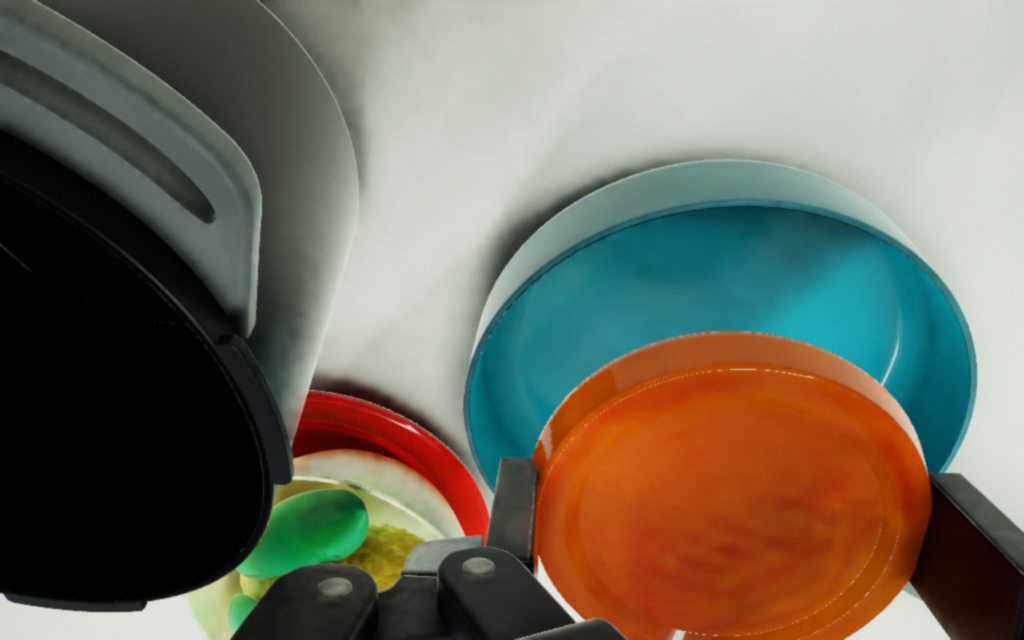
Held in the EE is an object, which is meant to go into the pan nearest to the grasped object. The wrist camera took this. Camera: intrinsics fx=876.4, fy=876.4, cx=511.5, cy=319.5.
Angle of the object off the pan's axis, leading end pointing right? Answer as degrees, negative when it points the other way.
-2
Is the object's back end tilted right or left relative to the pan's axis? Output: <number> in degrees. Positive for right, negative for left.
2
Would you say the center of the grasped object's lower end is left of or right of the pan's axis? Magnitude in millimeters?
left, 1.1 mm
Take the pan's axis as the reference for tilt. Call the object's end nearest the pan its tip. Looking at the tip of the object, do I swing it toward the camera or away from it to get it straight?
Toward
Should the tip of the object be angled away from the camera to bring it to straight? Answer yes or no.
no
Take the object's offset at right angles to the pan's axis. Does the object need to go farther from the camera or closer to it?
Farther from the camera, by 14.7 mm.
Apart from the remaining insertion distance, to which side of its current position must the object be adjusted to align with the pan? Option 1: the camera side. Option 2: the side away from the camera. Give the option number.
2
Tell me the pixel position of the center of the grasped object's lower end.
[716, 492]
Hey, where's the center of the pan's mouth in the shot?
[710, 421]
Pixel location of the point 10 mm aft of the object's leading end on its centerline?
[725, 529]
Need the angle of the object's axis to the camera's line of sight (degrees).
41 degrees
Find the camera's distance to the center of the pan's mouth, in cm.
20.8 cm
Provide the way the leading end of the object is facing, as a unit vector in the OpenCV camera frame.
[0.05, -0.49, 0.87]
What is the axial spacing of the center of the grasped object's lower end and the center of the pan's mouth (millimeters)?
36.9 mm
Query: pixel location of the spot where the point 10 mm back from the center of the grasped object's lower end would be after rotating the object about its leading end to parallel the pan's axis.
[723, 532]
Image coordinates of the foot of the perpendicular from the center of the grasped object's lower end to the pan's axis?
[731, 544]
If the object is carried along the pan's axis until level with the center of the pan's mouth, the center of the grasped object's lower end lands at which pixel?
[696, 372]
